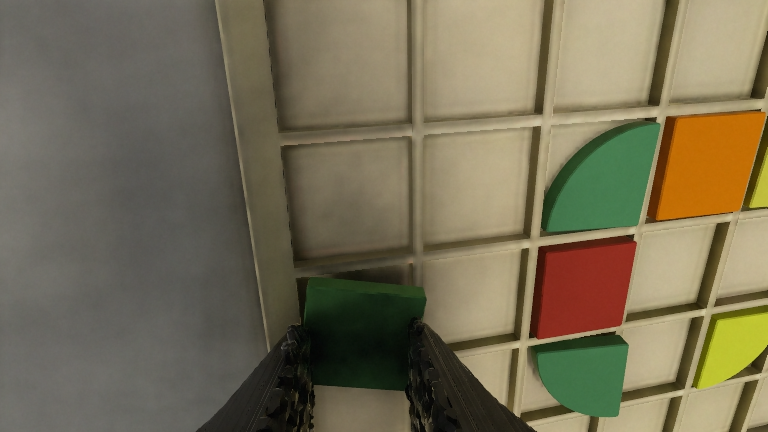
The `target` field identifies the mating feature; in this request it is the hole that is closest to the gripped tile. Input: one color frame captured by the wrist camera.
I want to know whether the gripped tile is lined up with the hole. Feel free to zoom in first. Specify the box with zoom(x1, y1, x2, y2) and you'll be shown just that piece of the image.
zoom(270, 182, 520, 432)
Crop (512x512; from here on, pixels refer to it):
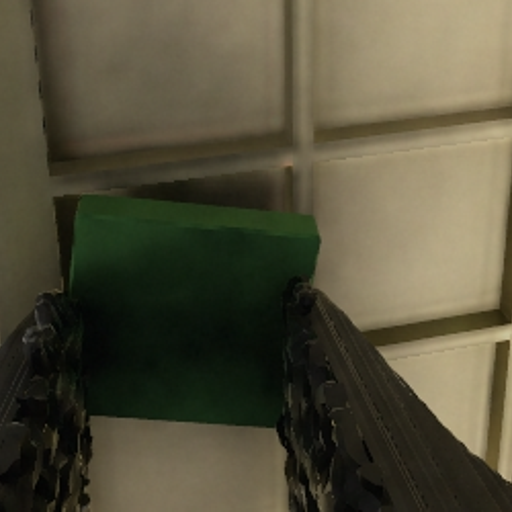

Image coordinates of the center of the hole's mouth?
(181, 284)

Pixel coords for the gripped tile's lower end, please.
(185, 302)

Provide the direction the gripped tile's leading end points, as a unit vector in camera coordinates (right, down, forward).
[-0.06, -0.34, 0.94]

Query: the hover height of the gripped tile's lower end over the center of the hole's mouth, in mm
3 mm

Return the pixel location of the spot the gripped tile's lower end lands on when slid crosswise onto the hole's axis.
(185, 300)

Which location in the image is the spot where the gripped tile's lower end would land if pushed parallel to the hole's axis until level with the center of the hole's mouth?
(181, 287)

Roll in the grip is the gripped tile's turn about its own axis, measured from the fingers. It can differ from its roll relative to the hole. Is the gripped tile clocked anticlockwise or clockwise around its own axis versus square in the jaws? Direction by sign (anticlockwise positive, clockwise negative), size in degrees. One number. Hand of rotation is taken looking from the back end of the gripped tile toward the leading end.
-8.0

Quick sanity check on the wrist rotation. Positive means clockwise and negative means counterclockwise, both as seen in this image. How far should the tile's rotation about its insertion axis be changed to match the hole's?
-9.9°

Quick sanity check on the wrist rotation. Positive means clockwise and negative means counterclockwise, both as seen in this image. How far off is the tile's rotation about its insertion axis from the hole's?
9.9°

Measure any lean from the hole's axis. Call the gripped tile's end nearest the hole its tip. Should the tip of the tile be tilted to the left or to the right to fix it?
The tip should be tilted to the left.

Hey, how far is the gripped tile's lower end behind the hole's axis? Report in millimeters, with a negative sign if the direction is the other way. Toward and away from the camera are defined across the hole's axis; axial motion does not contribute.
0
